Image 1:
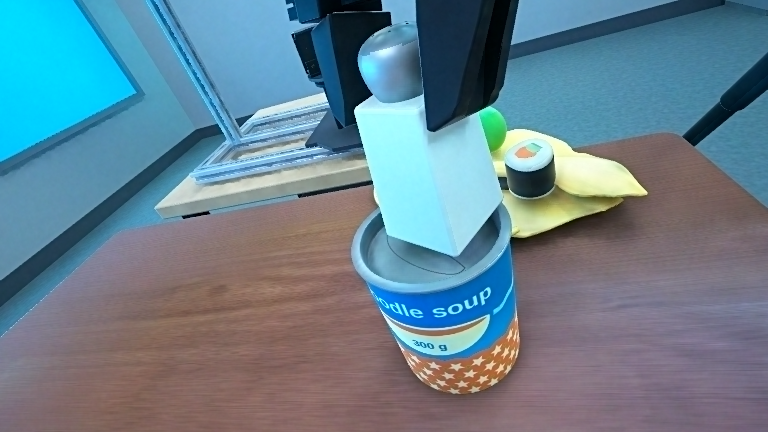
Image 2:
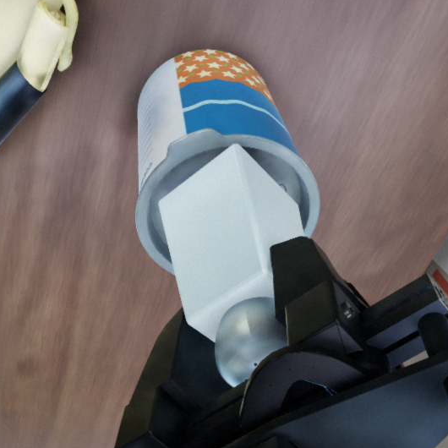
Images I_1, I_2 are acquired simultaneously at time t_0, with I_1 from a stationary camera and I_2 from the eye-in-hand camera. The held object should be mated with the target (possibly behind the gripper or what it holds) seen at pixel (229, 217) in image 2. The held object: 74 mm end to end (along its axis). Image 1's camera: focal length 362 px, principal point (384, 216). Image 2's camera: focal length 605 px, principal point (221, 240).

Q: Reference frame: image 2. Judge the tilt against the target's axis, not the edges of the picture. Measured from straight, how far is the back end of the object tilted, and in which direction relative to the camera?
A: 2°, away from the camera
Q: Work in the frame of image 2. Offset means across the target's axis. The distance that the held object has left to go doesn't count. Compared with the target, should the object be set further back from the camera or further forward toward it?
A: Further back
